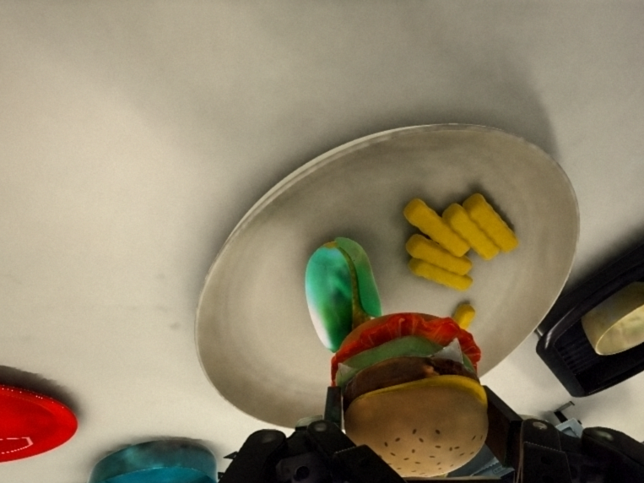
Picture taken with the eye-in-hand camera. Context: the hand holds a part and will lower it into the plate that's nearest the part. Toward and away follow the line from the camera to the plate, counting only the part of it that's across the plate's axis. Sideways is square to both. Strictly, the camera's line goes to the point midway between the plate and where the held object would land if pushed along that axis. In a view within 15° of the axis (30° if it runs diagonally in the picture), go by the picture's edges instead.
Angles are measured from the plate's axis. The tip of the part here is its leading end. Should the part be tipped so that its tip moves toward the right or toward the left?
Its tip should move toward the left.
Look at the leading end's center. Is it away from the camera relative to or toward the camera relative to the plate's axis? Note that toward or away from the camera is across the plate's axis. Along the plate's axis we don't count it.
toward
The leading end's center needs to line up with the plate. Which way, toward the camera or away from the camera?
away
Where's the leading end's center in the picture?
[398, 351]
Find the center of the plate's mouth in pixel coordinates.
[397, 336]
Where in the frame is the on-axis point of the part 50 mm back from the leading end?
[412, 439]
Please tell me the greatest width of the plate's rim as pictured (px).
404 px
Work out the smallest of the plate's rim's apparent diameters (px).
260 px
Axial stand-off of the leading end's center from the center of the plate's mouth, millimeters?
27.1 mm
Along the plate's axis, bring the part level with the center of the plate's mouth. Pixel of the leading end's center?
[382, 319]
